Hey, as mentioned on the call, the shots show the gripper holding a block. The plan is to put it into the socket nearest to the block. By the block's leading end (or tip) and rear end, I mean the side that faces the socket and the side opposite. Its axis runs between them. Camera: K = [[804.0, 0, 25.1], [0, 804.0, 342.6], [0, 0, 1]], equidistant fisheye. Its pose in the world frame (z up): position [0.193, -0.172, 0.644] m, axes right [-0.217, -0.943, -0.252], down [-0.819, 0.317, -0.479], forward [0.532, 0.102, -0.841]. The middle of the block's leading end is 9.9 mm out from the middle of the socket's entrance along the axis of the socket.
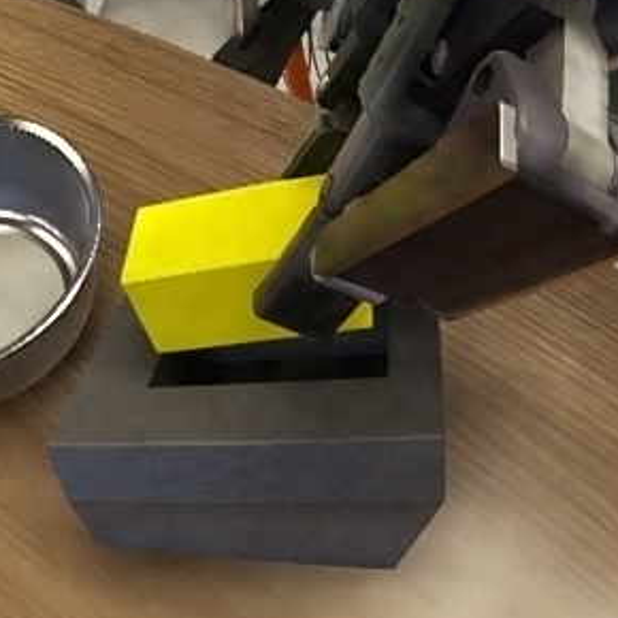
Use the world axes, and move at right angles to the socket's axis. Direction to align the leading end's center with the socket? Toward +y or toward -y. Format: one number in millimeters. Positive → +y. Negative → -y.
+1.9

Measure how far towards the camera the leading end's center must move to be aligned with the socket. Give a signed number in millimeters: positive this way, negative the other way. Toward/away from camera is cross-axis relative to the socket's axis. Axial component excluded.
+5.9

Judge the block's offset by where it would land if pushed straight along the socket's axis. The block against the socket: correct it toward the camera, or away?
toward the camera

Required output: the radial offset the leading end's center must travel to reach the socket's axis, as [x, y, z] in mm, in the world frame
[-4.9, 1.9, 2.7]

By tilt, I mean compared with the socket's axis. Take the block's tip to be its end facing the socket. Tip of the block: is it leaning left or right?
Right.

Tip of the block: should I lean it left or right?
Left.

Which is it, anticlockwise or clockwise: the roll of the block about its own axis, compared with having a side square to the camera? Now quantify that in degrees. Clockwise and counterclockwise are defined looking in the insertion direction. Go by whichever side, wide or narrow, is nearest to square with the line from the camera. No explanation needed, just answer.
18 degrees clockwise

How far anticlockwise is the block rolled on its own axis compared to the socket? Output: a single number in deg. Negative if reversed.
+1

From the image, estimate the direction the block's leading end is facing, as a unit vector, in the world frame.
[-0.29, -0.16, -0.94]

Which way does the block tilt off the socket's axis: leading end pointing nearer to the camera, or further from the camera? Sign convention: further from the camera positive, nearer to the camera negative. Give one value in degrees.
+13

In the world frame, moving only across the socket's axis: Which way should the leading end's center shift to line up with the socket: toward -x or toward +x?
-x

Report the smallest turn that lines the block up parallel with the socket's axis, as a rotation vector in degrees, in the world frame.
[8, 12, -4]

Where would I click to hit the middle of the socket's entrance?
(272, 344)

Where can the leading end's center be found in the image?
(266, 302)

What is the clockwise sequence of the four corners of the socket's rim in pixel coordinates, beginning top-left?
(176, 317), (390, 301), (388, 377), (146, 388)

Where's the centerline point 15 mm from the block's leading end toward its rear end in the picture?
(251, 263)

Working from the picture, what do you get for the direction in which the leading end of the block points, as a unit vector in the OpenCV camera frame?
[0.45, 0.64, 0.62]

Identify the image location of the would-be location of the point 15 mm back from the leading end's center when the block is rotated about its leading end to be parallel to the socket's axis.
(255, 254)

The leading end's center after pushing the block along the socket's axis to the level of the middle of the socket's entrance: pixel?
(272, 332)
